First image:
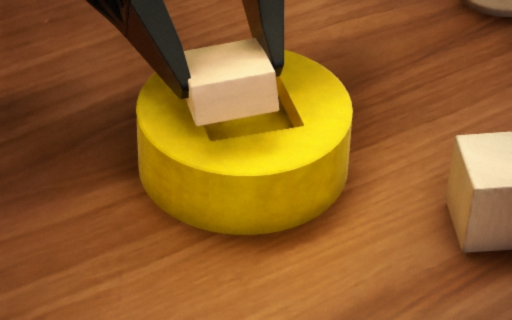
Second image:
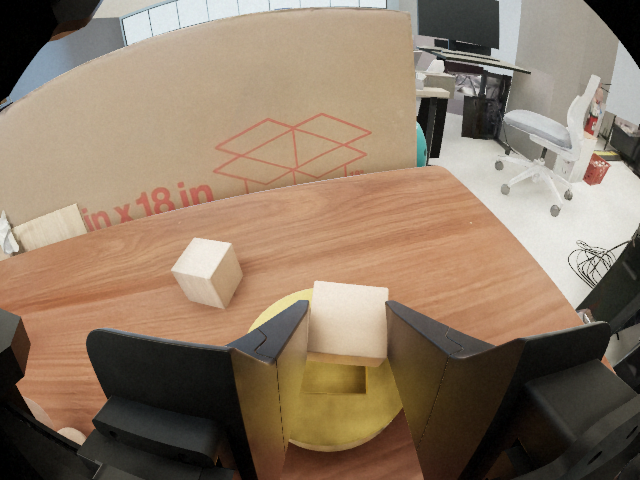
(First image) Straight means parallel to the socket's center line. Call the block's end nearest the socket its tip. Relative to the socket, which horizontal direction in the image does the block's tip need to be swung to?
Left

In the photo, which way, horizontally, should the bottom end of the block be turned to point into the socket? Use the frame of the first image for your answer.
Left

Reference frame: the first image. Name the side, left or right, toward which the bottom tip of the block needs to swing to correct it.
left

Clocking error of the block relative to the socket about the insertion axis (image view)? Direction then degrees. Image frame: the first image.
CW 4 deg

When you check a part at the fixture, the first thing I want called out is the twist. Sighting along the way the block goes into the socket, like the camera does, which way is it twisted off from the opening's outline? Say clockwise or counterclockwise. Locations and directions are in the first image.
clockwise

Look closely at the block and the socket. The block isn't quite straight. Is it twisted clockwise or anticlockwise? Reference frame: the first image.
clockwise

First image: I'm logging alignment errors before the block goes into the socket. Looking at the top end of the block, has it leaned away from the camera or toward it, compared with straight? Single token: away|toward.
away

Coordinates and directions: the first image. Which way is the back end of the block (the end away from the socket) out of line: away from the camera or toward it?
Away from the camera

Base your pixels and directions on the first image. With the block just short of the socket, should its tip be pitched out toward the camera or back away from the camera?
Back away from the camera

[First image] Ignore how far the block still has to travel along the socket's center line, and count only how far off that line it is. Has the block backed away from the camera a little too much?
No

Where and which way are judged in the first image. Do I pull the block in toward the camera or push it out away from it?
Push it out away from the camera, 9.3 mm.

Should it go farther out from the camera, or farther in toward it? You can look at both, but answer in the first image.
Farther out from the camera, 9.3 mm.

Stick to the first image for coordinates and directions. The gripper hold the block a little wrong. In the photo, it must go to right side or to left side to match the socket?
Right side

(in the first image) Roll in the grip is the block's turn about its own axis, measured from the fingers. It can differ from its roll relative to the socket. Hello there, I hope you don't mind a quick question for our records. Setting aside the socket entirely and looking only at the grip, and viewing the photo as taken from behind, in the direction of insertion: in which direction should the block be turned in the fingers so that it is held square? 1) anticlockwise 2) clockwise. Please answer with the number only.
1

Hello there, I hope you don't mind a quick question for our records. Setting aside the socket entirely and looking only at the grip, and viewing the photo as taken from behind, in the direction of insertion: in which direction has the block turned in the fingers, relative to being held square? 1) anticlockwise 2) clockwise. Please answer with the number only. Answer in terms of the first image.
2

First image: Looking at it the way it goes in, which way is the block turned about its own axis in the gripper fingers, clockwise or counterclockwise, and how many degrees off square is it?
6° clockwise
